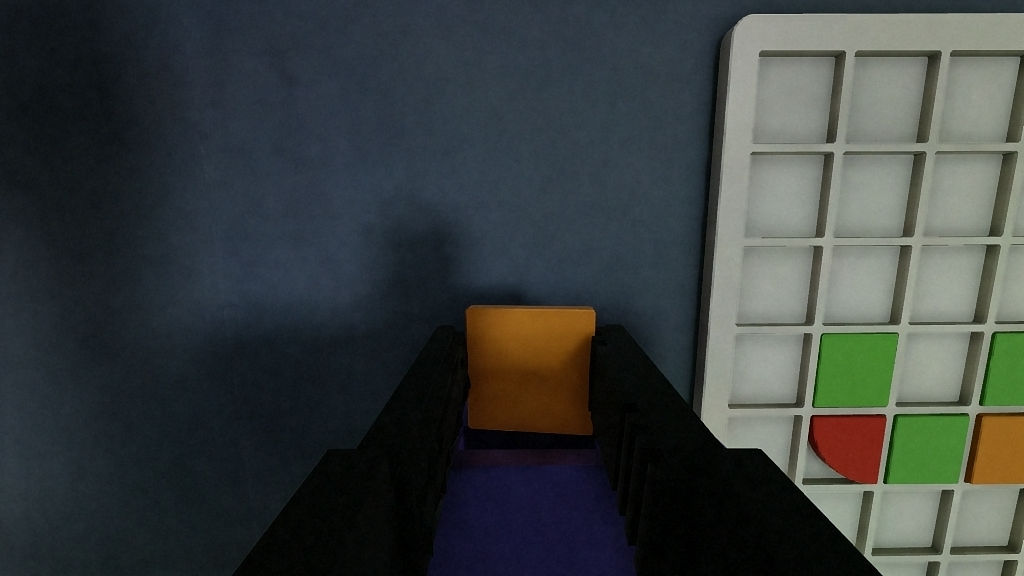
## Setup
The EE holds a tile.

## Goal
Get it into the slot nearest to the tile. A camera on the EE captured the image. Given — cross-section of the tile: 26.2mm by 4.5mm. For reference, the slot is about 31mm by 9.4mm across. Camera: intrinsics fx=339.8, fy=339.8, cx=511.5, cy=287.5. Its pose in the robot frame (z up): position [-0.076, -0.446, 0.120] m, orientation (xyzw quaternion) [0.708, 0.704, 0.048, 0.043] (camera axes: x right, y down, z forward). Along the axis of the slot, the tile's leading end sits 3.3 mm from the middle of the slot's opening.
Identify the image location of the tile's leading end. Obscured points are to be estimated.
[529, 427]
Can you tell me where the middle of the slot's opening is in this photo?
[531, 436]
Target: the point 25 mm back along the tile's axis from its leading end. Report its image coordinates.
[529, 312]
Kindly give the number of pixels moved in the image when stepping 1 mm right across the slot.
4.5
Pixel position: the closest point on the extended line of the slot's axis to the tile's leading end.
[531, 422]
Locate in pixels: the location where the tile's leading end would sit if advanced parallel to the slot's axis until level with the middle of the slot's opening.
[529, 441]
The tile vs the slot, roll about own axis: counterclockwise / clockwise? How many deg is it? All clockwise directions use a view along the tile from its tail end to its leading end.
clockwise, 7 deg
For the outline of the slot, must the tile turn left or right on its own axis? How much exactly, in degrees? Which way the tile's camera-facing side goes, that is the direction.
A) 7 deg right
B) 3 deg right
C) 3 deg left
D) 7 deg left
A
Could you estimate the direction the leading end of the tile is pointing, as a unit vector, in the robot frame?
[1.00, 0.00, 0.01]
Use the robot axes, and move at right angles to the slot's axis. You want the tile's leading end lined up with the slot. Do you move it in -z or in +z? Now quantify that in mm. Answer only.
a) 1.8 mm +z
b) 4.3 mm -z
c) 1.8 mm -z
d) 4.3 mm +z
c
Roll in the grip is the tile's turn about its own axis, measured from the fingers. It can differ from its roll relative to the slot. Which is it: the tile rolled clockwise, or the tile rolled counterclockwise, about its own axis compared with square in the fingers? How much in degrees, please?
clockwise, 6 deg
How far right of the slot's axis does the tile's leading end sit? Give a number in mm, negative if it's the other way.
-0.2
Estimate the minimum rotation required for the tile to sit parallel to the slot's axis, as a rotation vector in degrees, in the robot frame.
[0, 1, 0]
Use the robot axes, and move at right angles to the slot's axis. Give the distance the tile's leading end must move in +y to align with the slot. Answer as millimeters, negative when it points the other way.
0.3
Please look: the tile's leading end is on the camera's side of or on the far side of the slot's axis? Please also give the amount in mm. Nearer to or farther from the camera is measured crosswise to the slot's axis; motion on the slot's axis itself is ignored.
camera's side, 1.8 mm
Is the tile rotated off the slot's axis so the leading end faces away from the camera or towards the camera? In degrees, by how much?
towards, 1 deg
